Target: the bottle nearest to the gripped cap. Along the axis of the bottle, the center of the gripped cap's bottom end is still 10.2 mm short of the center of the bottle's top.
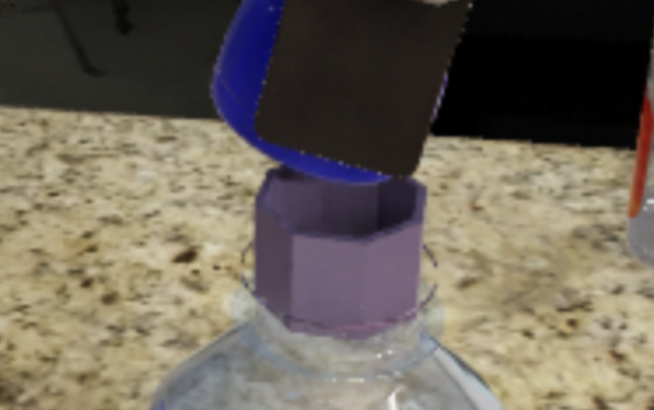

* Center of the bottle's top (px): x=341, y=194
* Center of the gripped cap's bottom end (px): x=306, y=125
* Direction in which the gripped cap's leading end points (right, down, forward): [-0.33, 0.86, 0.40]
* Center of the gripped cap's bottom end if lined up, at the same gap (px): x=343, y=133
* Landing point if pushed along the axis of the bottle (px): x=306, y=185
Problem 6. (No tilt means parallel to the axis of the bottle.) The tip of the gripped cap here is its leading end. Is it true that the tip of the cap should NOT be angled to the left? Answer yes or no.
yes
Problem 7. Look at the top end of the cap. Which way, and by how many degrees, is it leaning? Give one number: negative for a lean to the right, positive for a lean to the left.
-20°
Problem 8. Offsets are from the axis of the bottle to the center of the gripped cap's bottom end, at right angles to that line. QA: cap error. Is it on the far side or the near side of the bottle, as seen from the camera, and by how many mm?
Far side, 2.2 mm
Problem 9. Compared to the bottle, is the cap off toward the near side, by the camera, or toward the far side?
Toward the far side, 2.2 mm.
